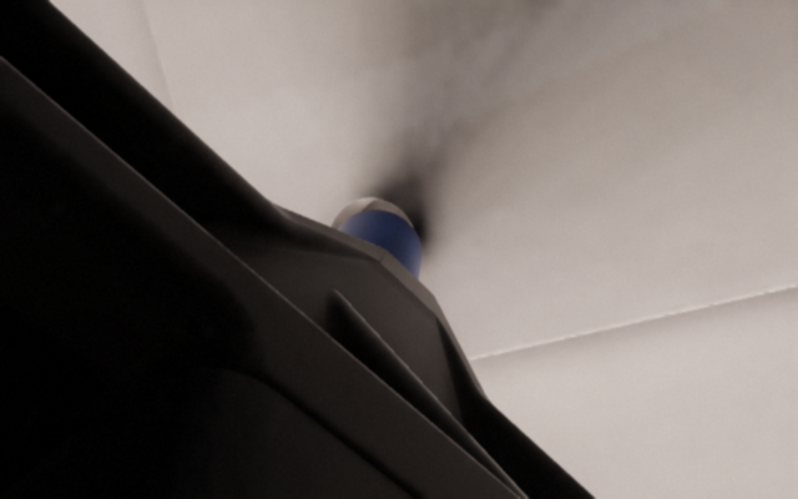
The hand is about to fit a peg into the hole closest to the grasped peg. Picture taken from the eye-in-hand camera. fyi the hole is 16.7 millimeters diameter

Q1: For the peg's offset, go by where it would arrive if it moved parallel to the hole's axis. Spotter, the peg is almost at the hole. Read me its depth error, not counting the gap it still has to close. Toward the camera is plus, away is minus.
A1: +2.4 mm
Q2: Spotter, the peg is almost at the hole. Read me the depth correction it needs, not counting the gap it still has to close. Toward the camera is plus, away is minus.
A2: -2.4 mm
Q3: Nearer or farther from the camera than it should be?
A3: nearer
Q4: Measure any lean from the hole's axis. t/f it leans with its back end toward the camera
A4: true
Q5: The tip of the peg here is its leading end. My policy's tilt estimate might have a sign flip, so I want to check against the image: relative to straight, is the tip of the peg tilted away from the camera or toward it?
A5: The tip is tilted away from the camera.
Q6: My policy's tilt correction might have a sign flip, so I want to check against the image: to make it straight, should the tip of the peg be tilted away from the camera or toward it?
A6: The tip should be tilted toward the camera.
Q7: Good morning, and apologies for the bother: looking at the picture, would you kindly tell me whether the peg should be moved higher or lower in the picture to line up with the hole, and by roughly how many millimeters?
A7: Higher, by 1.6 mm
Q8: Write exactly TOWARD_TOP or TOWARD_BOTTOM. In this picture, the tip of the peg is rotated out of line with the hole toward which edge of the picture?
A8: TOWARD_TOP
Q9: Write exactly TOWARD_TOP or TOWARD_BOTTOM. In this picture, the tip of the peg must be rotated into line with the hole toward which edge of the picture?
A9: TOWARD_BOTTOM
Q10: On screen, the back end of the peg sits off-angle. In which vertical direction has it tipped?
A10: Down
